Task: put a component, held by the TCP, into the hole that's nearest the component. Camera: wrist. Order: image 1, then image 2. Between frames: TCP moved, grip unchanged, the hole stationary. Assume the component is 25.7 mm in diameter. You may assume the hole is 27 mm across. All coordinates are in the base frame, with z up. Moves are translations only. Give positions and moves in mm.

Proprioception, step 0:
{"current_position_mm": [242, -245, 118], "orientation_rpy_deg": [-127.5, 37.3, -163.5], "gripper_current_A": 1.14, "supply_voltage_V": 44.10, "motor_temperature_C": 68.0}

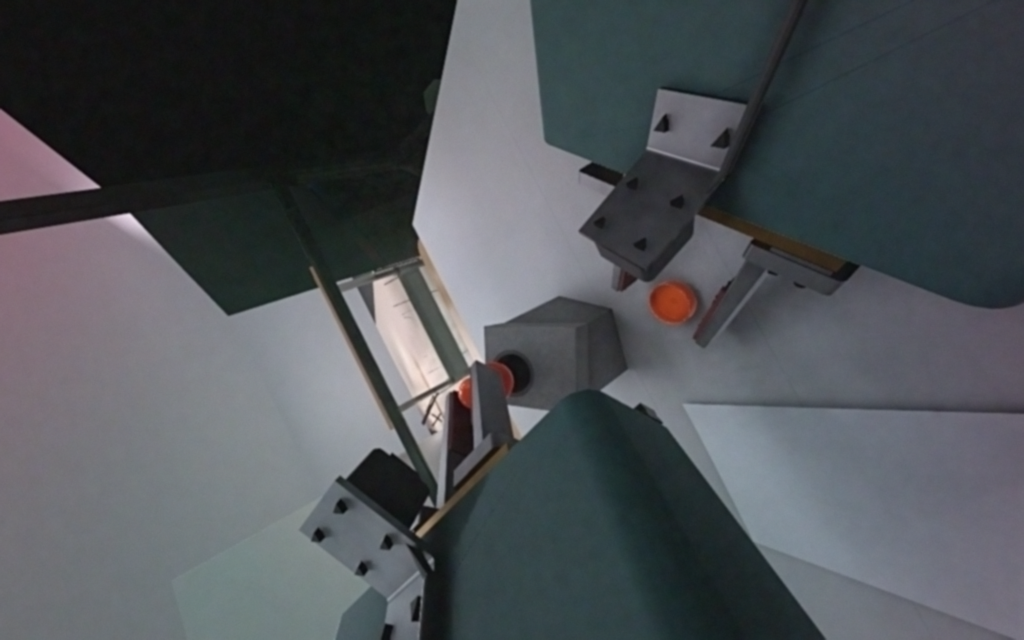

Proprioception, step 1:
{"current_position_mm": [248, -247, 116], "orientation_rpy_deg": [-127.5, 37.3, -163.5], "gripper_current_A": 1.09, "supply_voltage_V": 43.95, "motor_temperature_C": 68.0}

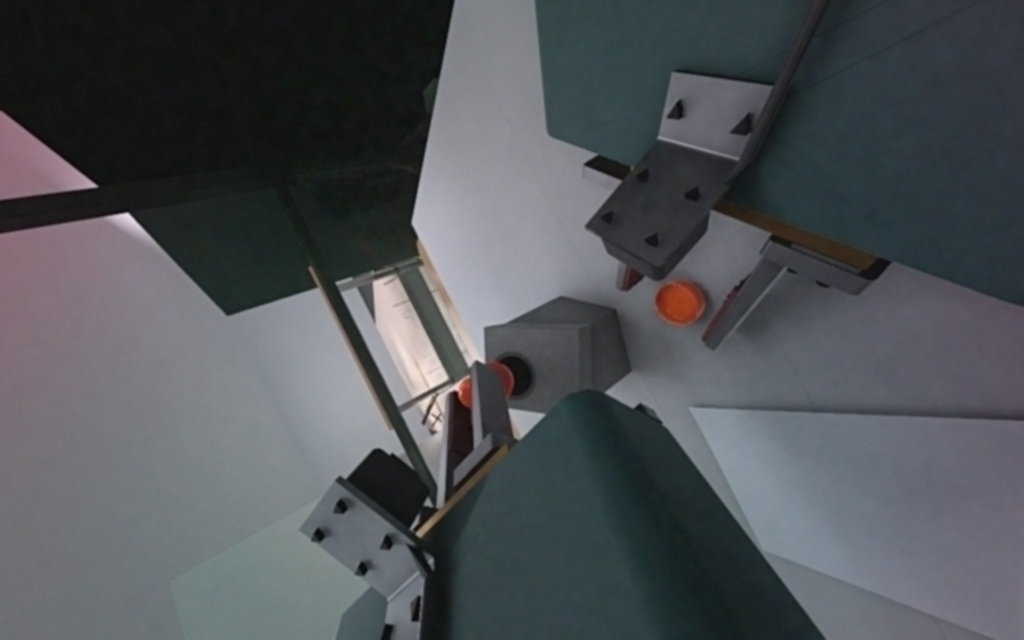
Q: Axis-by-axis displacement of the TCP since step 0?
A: [6, -2, -2]
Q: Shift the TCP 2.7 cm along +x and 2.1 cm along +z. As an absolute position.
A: [275, -247, 137]
